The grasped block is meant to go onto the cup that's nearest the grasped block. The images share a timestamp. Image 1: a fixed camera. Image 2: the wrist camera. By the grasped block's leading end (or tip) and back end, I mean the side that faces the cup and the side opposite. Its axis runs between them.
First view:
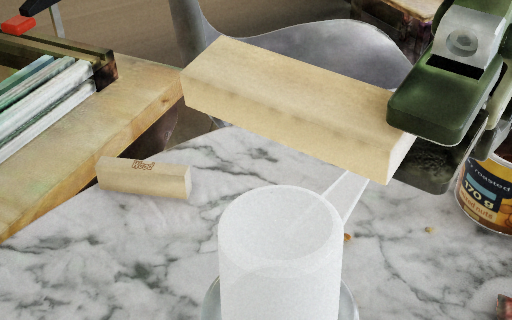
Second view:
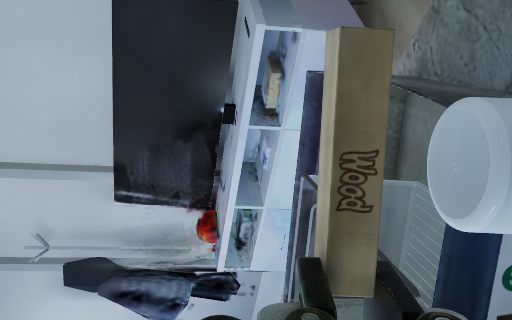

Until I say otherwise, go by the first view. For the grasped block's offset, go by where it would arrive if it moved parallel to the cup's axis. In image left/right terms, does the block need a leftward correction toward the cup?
Yes
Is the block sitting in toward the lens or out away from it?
out
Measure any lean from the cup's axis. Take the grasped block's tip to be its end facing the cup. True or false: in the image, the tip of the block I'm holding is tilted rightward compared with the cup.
True
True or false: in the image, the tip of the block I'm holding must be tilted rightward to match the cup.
False
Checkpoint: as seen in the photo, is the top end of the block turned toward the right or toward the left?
left
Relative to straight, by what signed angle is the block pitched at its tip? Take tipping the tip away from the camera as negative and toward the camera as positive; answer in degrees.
-9°
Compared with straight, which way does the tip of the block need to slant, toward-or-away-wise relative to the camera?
Toward the camera
